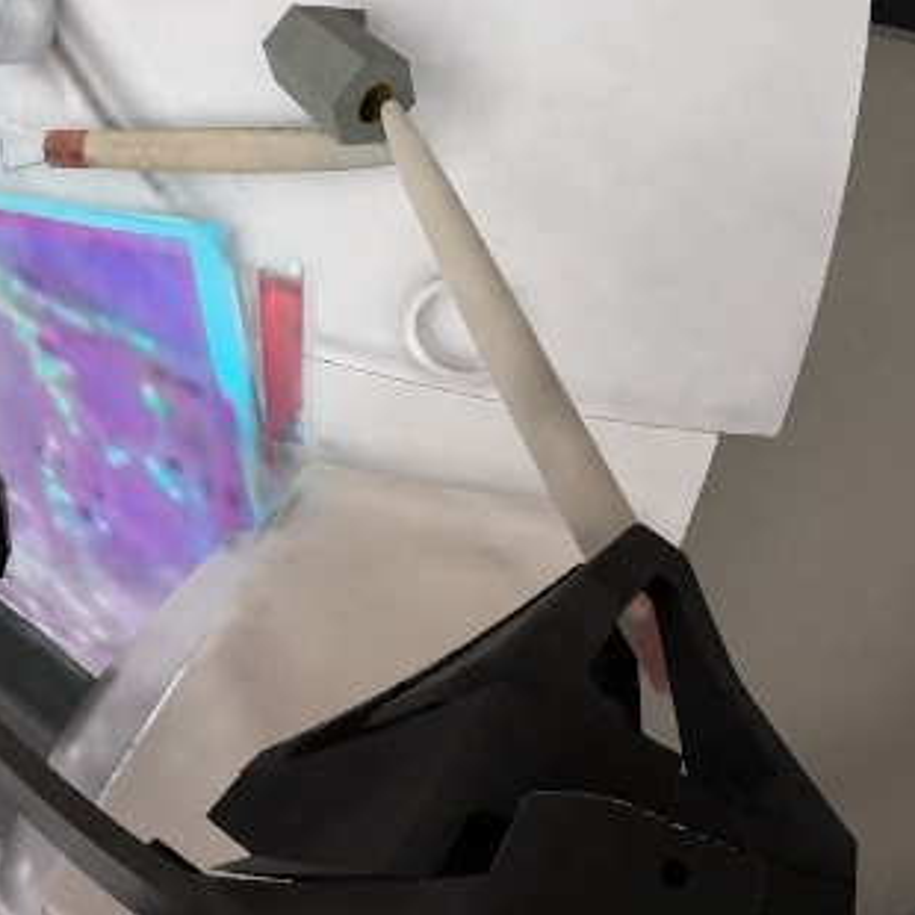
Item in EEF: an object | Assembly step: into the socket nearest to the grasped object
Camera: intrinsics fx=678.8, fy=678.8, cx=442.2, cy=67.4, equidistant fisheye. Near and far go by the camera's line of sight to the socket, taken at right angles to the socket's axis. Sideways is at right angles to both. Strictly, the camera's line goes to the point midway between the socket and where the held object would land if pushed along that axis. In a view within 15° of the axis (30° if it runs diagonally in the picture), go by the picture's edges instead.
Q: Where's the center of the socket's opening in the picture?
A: (375, 103)
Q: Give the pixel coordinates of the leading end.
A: (388, 106)
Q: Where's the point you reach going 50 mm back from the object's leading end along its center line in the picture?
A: (435, 201)
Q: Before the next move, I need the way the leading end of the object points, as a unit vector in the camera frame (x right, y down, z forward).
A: [-0.34, -0.52, 0.78]
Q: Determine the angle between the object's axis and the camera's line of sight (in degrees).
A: 39°
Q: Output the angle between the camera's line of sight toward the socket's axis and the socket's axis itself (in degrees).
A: 46°
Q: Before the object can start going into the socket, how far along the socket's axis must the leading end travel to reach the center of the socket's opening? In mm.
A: 6.6 mm
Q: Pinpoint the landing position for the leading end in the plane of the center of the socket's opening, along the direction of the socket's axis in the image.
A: (377, 97)
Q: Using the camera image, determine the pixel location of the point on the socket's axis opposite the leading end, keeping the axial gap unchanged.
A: (385, 112)
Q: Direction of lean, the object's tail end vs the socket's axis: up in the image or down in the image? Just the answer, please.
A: Down
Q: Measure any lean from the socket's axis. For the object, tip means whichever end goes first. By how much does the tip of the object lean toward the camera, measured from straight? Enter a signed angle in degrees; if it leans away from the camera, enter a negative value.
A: -10°
